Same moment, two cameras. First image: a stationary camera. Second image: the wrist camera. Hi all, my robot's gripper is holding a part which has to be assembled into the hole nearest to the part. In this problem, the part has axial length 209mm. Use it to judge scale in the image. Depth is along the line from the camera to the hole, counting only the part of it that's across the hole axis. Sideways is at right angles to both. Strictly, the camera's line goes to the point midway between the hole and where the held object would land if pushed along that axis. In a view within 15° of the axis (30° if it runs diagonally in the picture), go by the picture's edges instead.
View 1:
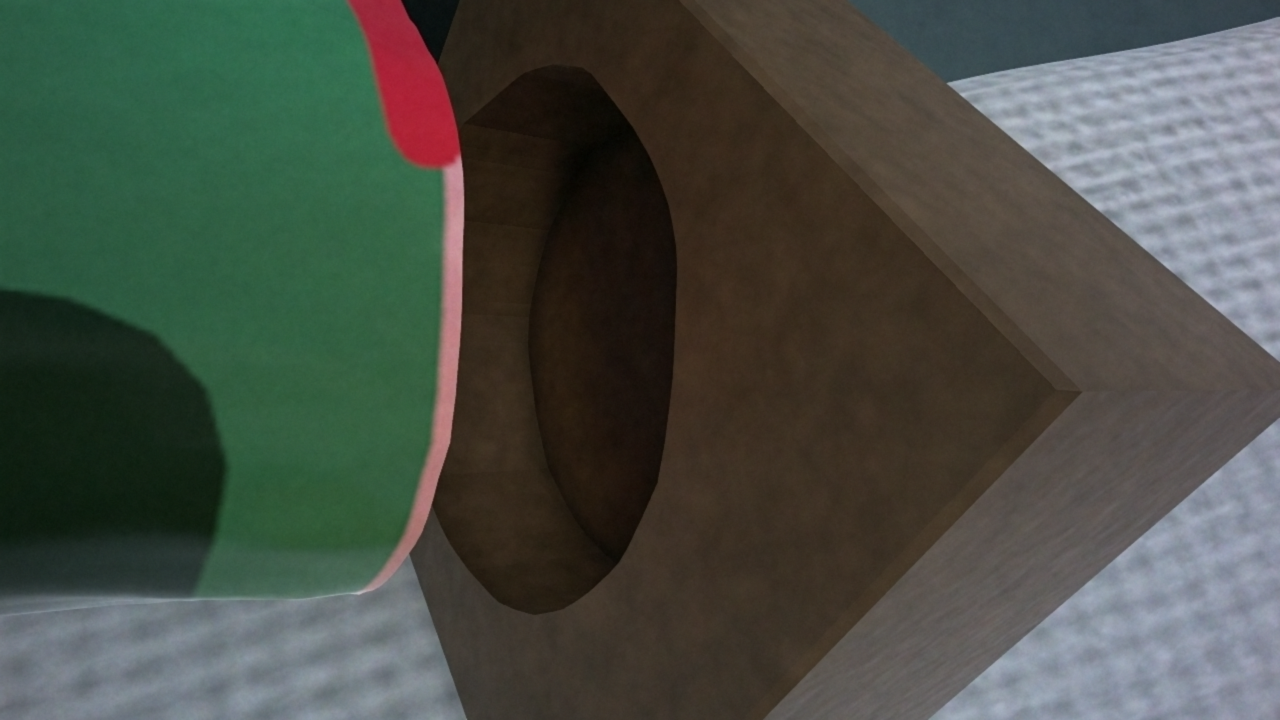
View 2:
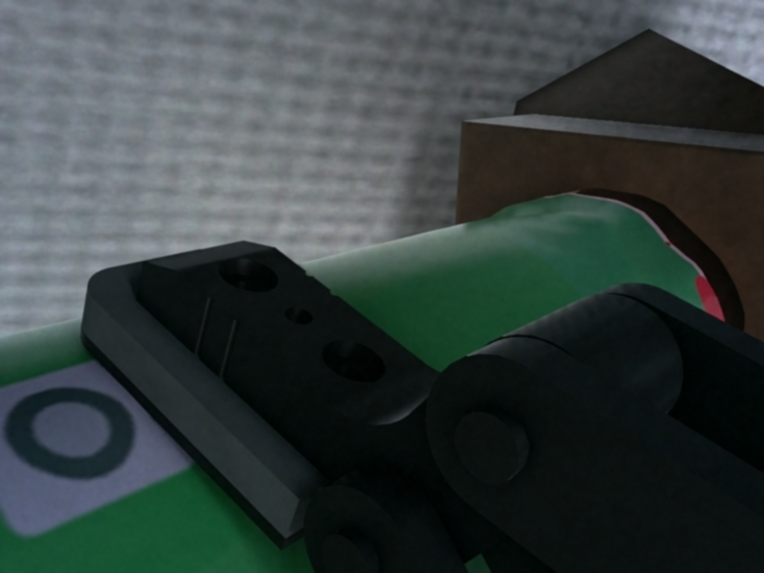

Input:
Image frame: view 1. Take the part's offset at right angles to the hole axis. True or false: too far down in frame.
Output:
False
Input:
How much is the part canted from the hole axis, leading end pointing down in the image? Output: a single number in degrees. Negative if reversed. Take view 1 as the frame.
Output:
-1
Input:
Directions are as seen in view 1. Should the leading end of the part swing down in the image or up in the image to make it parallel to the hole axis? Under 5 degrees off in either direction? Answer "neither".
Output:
neither
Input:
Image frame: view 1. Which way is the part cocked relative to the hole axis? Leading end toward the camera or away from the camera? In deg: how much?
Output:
toward, 1 degree
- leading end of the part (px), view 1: (350, 293)
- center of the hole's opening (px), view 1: (512, 338)
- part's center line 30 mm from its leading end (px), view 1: (68, 281)
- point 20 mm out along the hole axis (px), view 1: (373, 333)
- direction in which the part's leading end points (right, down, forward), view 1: [0.81, 0.00, 0.59]
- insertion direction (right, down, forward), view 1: [0.80, 0.02, 0.60]
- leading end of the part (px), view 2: (579, 335)
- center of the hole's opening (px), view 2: (601, 321)
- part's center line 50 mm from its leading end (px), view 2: (469, 392)
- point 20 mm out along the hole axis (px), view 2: (570, 340)
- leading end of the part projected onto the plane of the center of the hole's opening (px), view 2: (615, 313)
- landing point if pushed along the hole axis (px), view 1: (513, 303)
